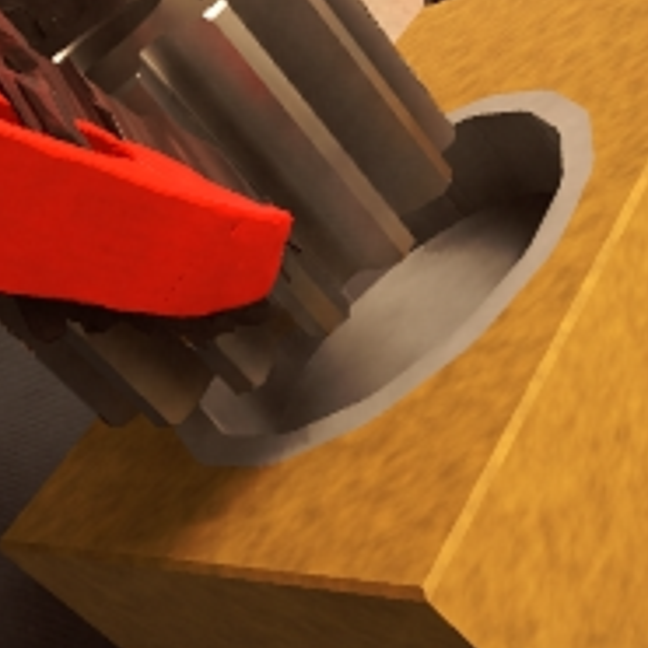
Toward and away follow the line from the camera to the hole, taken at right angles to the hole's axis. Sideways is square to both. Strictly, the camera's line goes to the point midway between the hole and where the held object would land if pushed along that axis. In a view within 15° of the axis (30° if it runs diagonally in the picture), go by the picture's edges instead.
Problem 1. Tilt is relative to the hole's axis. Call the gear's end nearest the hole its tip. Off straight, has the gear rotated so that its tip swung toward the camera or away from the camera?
Away from the camera
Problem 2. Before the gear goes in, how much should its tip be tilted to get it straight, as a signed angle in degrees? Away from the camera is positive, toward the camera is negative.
-2°
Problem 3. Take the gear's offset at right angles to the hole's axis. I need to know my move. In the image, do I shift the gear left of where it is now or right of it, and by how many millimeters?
Right of it, 7.2 mm
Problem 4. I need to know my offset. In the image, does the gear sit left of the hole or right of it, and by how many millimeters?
Left of it, 7.2 mm
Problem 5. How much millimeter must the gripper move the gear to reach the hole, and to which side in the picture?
7.2 mm to the right
